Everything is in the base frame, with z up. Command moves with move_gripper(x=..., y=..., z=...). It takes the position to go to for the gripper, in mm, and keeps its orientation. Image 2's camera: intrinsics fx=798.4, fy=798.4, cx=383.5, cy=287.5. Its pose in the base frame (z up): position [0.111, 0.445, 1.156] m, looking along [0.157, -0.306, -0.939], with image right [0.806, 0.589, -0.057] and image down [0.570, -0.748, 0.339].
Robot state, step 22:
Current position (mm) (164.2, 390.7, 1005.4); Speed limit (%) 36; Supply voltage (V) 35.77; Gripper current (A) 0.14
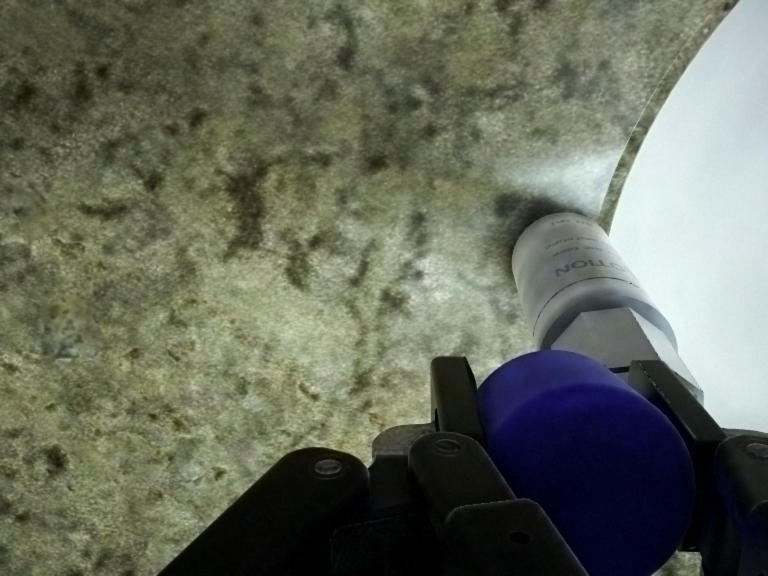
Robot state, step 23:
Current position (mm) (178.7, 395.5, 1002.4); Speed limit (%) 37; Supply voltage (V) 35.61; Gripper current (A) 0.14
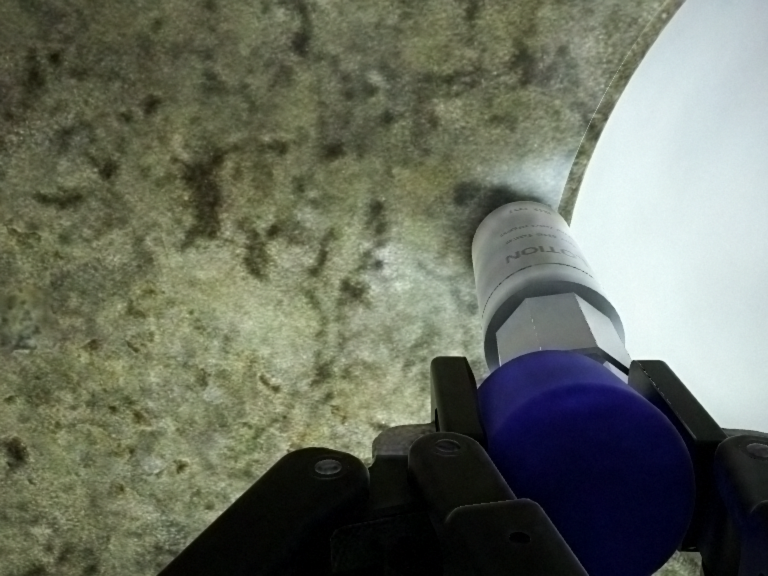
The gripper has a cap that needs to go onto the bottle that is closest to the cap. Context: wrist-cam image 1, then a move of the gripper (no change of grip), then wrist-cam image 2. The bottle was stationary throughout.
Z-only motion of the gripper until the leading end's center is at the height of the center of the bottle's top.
move_gripper(x=178.7, y=395.5, z=990.6)
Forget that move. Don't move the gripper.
move_gripper(x=178.7, y=395.5, z=1002.4)
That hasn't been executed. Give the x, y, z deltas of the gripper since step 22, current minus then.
(14.5, 4.8, -3.0)
